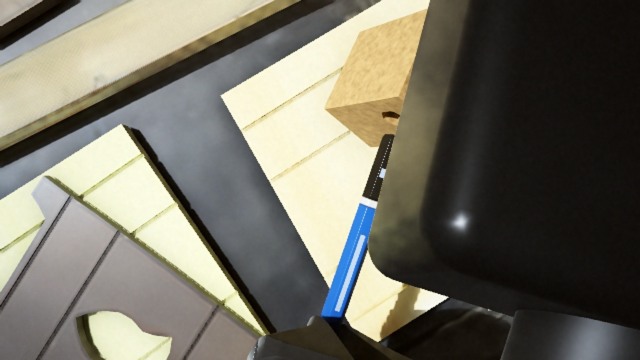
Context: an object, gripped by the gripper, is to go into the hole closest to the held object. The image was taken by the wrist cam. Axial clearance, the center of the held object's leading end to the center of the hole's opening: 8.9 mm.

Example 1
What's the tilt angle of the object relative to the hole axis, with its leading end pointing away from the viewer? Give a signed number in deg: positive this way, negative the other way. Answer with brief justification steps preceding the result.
If it were straight, the object would be seen about 65° from end-on
It's seen about 85° from end-on
Its back end leans 85 - 65 = 20° away from the viewer, so its leading end points toward the viewer
=> -20

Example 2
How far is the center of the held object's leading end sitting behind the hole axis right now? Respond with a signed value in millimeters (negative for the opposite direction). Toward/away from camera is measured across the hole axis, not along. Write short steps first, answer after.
Leading end at [395, 135], hole at [393, 118]
Gap along the axis ≈ 8.9 mm
Pushed straight in, it lands at [404, 113]
Its miss has a component of 8.7 px toward the viewer
Scale that way ≈ 1.35 px/mm
Offset = 8.7 / 1.35 = 6.4 mm
=> -6.4

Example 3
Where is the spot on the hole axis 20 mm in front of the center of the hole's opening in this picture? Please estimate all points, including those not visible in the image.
[372, 166]

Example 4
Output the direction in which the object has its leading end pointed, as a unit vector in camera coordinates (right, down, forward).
[0.32, -0.95, -0.05]

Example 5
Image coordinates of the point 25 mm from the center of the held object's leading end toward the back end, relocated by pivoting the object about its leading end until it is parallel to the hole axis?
[368, 200]

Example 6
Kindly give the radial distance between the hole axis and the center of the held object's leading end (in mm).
7.1
